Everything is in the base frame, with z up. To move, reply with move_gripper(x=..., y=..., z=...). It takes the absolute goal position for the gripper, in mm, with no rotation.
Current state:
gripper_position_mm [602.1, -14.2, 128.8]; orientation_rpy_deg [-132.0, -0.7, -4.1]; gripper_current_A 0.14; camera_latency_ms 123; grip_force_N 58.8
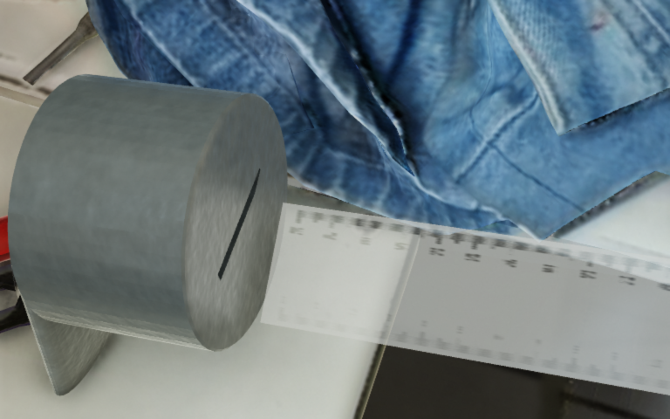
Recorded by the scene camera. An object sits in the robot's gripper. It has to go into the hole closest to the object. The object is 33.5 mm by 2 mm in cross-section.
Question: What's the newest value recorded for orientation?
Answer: [-132.0, -0.7, -4.1]
